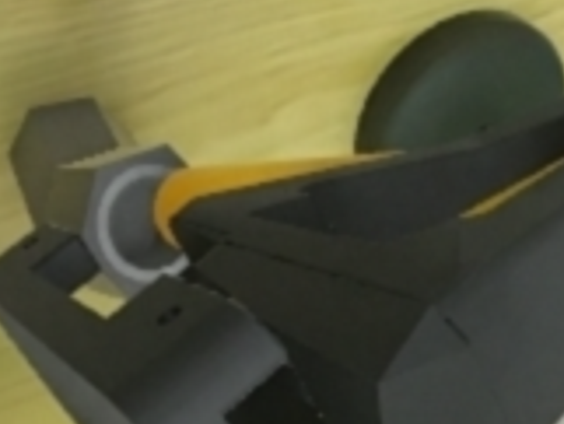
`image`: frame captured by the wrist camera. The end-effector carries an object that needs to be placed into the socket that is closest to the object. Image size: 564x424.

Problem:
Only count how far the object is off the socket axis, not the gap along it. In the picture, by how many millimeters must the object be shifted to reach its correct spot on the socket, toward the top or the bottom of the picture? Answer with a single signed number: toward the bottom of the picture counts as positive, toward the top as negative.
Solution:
+5.3 mm
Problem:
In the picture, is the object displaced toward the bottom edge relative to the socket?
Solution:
No
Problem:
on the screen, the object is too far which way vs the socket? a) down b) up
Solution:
b
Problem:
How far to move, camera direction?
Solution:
6.4 mm toward the camera.
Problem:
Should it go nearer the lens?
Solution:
Yes
